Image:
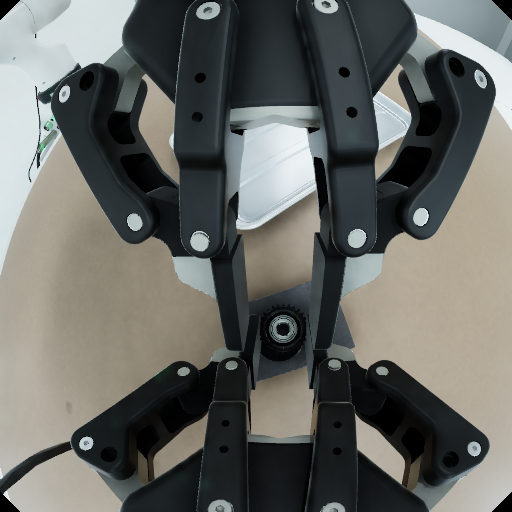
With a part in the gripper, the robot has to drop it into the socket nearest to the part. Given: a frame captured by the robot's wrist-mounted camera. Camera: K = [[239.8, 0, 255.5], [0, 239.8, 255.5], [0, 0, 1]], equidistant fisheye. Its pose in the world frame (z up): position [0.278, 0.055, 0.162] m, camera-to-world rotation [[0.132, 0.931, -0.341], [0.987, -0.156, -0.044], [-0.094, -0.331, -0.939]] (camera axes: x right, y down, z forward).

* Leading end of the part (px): x=283, y=329
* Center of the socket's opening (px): x=278, y=338
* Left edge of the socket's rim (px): x=253, y=338
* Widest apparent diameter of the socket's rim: 50 px
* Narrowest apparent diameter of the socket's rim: 49 px
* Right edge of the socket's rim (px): x=304, y=337
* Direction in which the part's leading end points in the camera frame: [0.11, 0.33, 0.94]
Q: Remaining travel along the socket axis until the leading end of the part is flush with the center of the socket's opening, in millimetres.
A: Unclear when looking along the axis: about 0 to 6 mm. A look from the side would help.
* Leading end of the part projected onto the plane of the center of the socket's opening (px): x=283, y=329
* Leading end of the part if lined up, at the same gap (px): x=278, y=338
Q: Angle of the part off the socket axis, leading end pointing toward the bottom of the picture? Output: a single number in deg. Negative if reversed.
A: 0
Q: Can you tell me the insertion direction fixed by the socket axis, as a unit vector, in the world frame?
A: [0.00, 0.00, -1.00]
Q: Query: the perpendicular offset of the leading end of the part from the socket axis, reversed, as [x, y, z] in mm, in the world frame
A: [4.6, -3.3, 0.0]
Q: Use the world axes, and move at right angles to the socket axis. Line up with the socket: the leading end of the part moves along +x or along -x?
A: +x
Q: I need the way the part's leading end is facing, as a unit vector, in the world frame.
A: [0.01, 0.01, -1.00]
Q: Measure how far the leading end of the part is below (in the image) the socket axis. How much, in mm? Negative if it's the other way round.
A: -5.0
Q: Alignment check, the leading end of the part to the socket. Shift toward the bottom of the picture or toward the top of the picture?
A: Down
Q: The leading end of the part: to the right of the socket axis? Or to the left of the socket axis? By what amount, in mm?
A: 2.6 mm right
